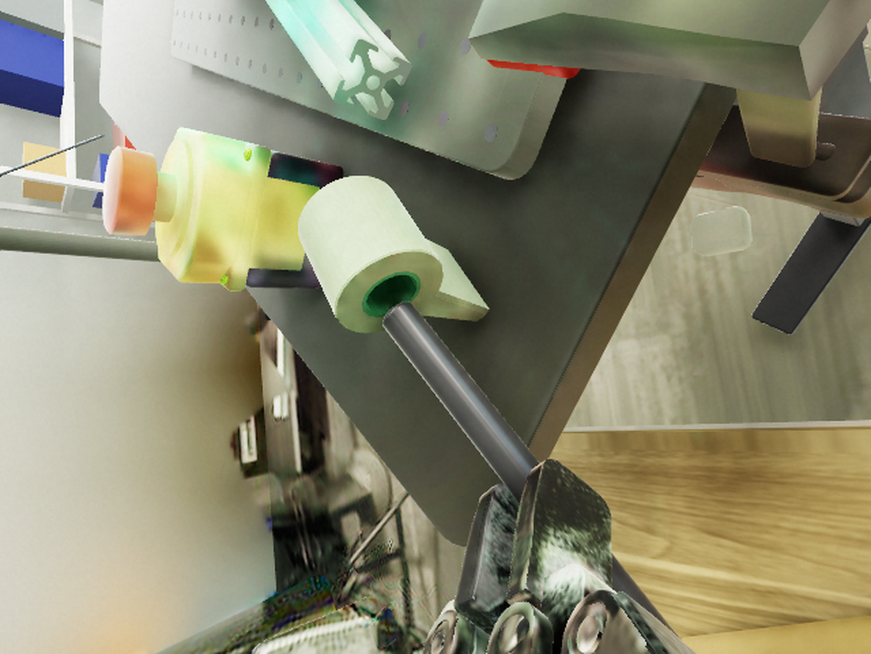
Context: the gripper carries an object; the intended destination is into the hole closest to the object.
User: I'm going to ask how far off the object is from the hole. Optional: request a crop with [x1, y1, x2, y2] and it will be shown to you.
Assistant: [310, 260, 510, 460]
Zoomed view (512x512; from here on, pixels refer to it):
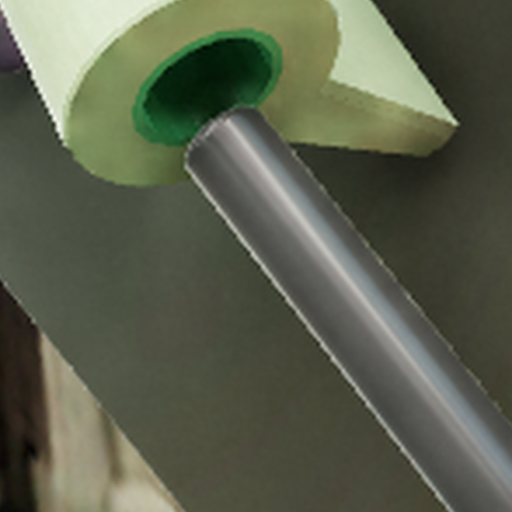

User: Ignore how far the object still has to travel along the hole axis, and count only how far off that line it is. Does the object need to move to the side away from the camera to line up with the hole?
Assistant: No

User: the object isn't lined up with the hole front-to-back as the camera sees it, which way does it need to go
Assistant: forward, toward the camera

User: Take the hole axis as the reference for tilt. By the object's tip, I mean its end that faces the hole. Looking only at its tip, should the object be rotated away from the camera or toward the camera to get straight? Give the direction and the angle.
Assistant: Away from the camera, 13°

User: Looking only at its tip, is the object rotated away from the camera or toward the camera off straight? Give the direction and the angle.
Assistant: Toward the camera, 13°

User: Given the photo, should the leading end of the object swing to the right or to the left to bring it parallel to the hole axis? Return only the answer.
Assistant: right

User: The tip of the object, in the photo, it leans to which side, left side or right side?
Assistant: left
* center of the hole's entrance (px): [209, 89]
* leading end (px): [216, 130]
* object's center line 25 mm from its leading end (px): [345, 294]
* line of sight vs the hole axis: 55 deg
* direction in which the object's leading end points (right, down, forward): [-0.61, -0.75, 0.25]
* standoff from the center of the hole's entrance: 3 mm
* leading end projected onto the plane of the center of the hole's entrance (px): [207, 113]
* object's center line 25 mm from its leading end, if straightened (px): [311, 299]
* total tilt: 16 deg
